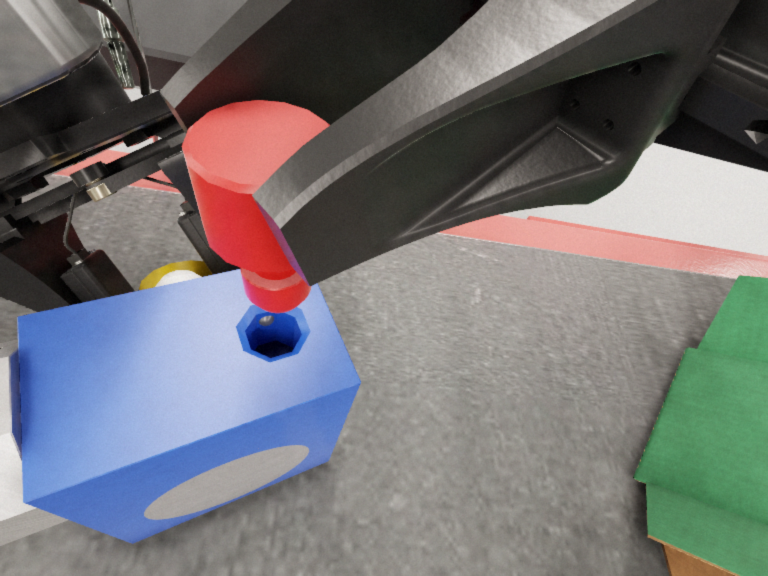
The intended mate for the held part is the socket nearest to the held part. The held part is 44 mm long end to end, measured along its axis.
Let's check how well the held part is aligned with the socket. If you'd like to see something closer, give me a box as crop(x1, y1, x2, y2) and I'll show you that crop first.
crop(0, 60, 420, 480)
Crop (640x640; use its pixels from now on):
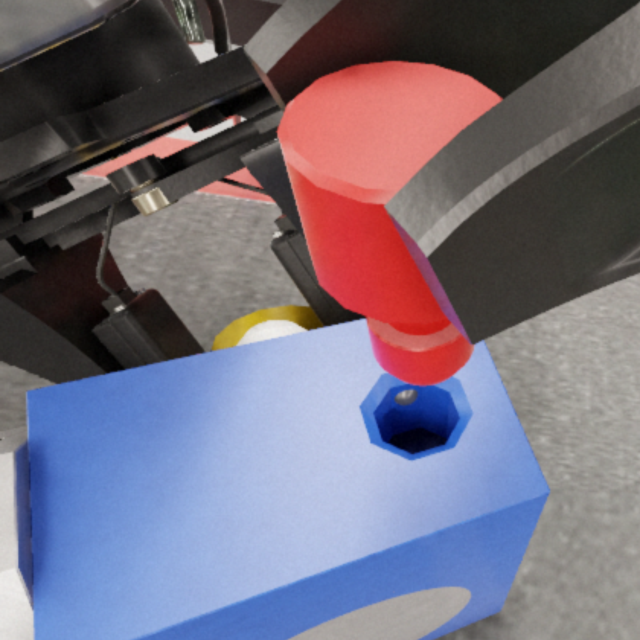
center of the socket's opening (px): [417, 410]
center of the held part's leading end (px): [425, 355]
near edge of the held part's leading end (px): [424, 390]
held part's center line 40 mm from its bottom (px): [406, 150]
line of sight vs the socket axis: 29°
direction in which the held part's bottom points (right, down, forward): [-0.13, 0.61, 0.78]

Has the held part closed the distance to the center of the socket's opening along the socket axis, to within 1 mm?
no
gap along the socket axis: 35.6 mm
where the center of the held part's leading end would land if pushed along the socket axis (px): [423, 450]

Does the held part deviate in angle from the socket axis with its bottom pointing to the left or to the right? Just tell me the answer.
right

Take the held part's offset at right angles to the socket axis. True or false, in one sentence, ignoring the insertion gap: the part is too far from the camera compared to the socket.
False, it is not too far from the camera.

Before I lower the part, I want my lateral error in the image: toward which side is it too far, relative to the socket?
The right.

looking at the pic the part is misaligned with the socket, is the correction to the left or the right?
to the left

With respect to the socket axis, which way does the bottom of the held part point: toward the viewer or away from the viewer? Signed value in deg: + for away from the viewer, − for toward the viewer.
-3

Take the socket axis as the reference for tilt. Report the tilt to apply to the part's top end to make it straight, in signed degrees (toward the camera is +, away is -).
+3°
